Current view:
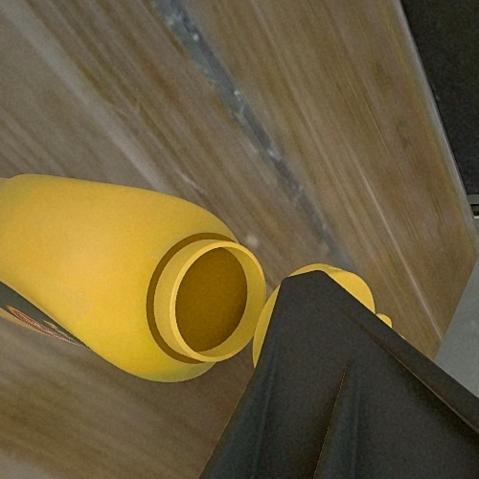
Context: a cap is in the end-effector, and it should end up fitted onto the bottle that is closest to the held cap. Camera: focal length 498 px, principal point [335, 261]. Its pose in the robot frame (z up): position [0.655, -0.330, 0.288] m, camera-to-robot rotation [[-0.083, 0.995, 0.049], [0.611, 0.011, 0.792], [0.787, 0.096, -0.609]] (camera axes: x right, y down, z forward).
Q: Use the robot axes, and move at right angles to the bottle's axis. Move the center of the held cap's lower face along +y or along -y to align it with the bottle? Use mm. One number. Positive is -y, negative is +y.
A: 15.1

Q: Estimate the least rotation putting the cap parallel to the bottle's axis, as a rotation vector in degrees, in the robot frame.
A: [-3, -8, 0]

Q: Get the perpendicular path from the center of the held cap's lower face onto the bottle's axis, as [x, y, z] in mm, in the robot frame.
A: [-6.2, -15.1, 0.0]

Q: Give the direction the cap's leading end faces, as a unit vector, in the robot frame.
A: [-0.14, 0.06, -0.99]

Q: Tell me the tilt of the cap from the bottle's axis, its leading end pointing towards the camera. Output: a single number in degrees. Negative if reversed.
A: -1

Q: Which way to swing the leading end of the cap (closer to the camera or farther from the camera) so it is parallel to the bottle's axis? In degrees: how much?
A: 1° closer

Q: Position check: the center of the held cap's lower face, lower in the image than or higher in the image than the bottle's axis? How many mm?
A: 2.5 mm lower

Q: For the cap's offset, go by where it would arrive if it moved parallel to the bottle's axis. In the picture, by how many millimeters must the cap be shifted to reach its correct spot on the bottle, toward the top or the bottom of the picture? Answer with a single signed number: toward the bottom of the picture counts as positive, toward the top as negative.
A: -2.5 mm

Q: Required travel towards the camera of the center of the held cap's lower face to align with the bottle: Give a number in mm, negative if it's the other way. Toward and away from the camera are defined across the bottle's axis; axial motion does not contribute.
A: 16.1

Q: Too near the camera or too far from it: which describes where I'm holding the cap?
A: Too far from it.

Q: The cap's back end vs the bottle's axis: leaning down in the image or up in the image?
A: down

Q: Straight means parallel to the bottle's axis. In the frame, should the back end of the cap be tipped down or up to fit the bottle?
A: up
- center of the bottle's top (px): [223, 301]
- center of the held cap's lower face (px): [306, 329]
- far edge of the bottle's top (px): [265, 312]
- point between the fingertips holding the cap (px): [338, 311]
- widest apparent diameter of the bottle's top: 124 px
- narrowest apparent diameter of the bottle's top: 95 px
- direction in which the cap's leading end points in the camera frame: [-0.73, -0.24, 0.64]
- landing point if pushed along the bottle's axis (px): [259, 318]
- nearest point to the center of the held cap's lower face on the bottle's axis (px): [272, 312]
